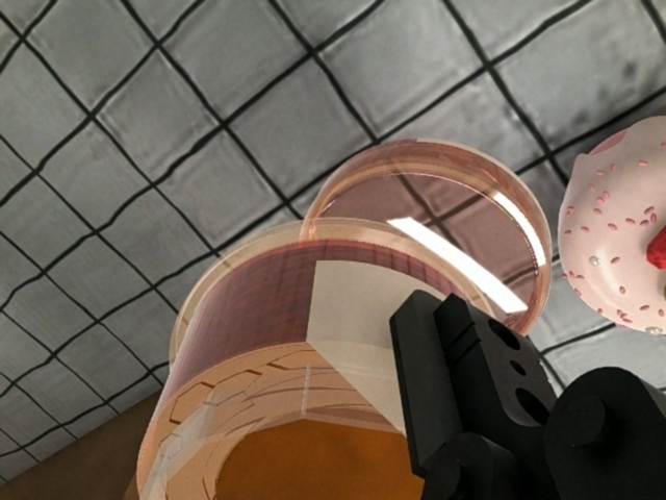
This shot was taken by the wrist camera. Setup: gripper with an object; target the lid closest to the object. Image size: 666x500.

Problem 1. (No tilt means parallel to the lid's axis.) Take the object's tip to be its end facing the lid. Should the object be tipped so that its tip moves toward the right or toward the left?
Its tip should move toward the right.
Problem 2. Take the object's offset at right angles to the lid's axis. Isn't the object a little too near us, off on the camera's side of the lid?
No
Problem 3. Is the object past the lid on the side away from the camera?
Yes
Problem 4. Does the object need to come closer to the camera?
Yes.
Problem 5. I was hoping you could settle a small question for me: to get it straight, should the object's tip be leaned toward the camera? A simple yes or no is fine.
Yes
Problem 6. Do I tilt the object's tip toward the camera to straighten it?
Yes.
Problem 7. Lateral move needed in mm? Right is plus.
13.3 mm
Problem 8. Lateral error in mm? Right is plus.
-13.3 mm
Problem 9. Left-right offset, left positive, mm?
13.3 mm
